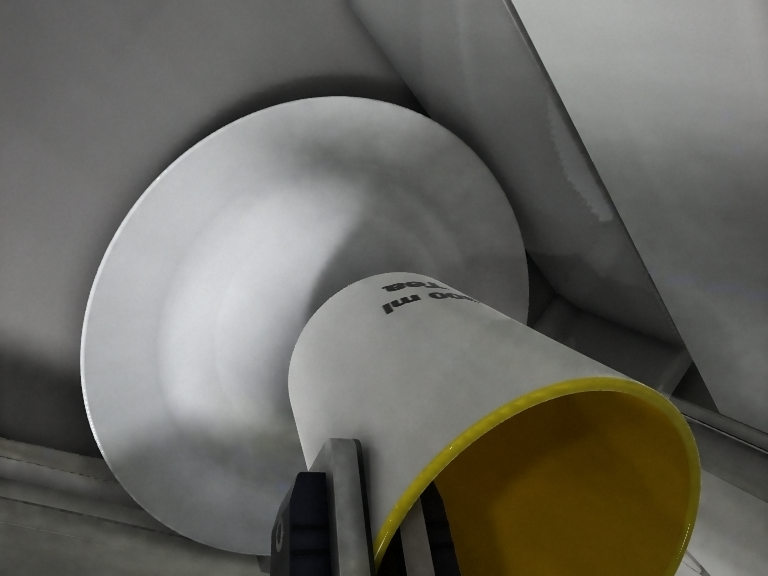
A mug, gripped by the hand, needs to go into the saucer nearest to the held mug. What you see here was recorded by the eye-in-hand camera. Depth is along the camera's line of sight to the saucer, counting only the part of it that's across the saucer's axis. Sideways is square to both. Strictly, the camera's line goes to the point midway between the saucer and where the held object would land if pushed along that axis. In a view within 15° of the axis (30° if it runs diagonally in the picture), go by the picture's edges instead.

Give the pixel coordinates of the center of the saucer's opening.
(361, 345)
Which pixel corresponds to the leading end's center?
(389, 369)
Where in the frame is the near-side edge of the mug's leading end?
(316, 309)
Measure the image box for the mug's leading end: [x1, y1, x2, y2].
[288, 271, 476, 457]
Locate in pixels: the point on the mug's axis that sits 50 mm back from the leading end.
(447, 440)
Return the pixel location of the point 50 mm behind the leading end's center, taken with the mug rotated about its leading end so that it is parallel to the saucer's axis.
(470, 433)
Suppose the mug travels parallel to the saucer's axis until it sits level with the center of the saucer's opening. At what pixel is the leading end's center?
(375, 358)
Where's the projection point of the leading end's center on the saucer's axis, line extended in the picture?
(374, 355)
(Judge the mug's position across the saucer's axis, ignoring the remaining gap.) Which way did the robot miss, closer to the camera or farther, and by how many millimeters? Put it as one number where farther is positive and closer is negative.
+9.5 mm
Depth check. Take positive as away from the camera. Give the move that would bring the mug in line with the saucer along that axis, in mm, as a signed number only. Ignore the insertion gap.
-9.5
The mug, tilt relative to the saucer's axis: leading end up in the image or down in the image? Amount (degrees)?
Up, 7°
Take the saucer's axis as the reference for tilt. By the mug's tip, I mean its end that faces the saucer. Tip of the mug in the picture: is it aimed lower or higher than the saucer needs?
higher
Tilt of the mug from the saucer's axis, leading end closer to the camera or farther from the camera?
Farther
